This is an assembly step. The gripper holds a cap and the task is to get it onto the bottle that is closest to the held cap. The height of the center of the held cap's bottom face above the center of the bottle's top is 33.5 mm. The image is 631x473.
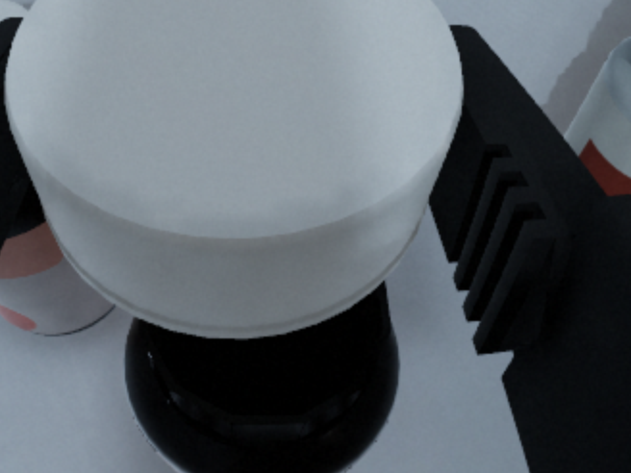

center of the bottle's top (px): (265, 304)
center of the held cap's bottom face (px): (234, 151)
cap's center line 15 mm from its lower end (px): (233, 62)
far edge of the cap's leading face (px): (239, 25)
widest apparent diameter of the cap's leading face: 386 px
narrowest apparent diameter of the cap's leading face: 312 px
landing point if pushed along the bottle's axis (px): (238, 271)
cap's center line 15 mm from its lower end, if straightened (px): (231, 62)

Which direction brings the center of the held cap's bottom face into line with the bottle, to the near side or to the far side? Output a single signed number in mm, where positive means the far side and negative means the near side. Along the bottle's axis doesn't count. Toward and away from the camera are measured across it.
-6.0

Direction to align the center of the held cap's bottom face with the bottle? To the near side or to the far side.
near side
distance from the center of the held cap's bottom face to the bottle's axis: 7.5 mm
